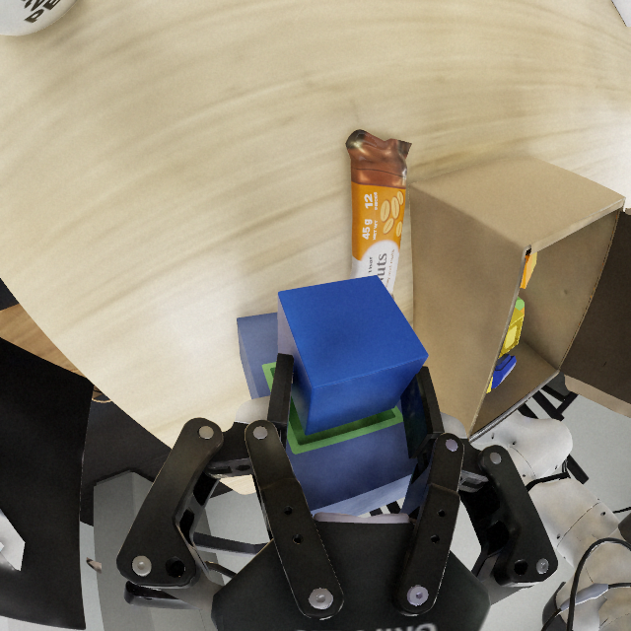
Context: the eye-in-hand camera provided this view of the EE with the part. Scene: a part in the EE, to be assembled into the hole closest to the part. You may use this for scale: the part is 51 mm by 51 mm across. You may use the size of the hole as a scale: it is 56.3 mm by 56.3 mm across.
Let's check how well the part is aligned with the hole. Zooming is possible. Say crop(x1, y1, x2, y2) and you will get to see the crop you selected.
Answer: crop(190, 240, 460, 510)
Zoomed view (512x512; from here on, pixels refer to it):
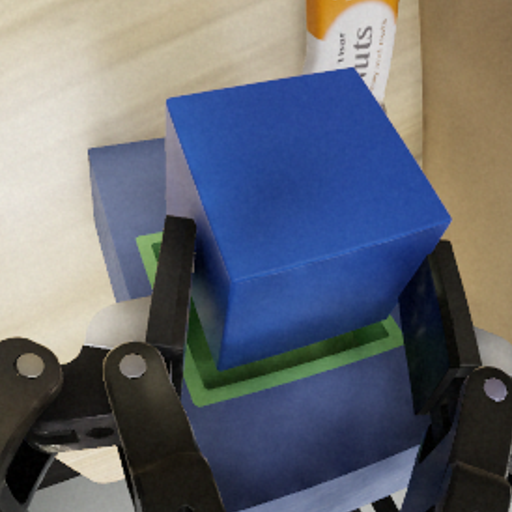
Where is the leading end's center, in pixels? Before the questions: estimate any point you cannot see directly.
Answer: (274,269)
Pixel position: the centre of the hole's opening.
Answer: (265,290)
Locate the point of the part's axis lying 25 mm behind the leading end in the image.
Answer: (287,221)
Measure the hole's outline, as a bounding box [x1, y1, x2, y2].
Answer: [150, 212, 390, 390]
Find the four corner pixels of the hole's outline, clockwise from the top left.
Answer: (150,243), (309,212), (390,336), (205,390)
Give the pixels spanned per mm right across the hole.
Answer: 3.3
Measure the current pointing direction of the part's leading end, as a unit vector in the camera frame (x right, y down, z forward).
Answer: [-0.09, 0.66, 0.75]
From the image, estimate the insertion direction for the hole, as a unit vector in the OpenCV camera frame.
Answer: [-0.08, 0.81, 0.58]
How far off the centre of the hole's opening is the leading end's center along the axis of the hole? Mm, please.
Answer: 9.9 mm
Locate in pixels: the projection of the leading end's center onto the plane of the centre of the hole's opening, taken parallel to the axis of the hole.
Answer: (270,291)
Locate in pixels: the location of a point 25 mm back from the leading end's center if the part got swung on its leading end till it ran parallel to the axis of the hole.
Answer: (285,204)
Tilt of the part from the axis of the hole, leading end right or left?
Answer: Left
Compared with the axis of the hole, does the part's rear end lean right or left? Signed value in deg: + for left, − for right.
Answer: -2.7
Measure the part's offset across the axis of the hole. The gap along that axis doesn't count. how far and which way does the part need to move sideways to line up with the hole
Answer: 1.5 mm left
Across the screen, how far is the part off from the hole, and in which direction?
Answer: 1.5 mm to the right
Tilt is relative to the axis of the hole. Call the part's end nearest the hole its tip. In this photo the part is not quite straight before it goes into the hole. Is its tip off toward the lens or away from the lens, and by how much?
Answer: Away from the lens, 12.8°
